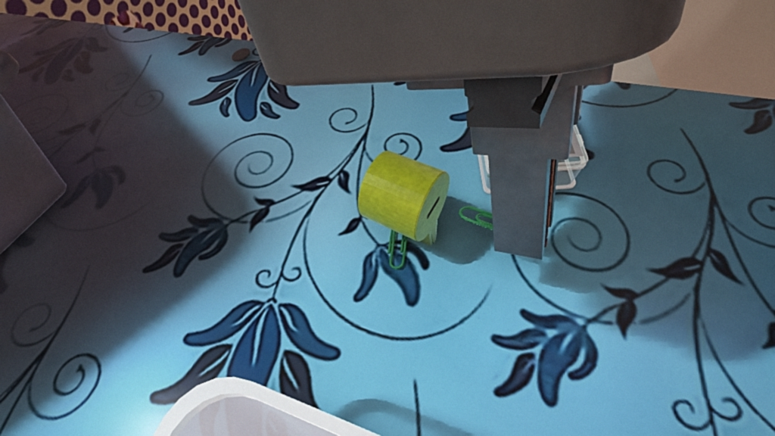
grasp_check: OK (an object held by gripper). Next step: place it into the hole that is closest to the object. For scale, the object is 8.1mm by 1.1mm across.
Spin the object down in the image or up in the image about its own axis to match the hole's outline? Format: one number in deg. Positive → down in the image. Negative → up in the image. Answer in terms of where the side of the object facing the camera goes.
18
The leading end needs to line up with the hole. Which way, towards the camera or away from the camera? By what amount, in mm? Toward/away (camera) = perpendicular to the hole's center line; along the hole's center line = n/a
1.3 mm away
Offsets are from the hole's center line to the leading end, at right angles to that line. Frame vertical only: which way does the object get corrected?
Toward the bottom
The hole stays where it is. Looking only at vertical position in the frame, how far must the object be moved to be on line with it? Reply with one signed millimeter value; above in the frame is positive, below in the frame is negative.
-2.9 mm
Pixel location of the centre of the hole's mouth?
(433, 207)
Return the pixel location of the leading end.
(459, 209)
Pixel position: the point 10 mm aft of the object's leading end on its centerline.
(485, 219)
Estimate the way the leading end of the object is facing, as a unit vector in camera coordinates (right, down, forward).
[-0.86, -0.34, 0.38]
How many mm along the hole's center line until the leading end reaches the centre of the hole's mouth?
10.1 mm
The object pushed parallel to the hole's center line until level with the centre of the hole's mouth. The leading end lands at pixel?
(435, 200)
